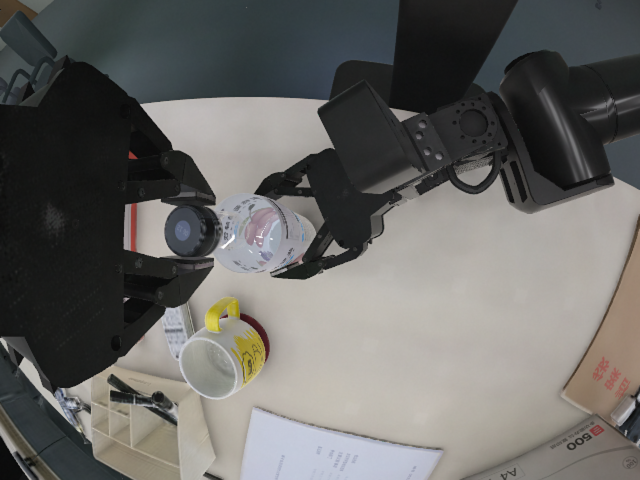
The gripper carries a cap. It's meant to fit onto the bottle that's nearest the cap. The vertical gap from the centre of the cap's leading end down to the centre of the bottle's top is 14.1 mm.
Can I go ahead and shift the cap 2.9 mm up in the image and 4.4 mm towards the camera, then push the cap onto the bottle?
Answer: Yes. It's already straight, so go ahead.
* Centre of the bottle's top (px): (218, 229)
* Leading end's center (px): (201, 231)
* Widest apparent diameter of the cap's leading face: 51 px
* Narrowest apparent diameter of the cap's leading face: 41 px
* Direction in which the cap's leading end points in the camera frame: [0.16, 0.01, 0.99]
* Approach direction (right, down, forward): [0.16, 0.03, 0.99]
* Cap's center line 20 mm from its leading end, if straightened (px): (183, 229)
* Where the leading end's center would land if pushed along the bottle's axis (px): (212, 232)
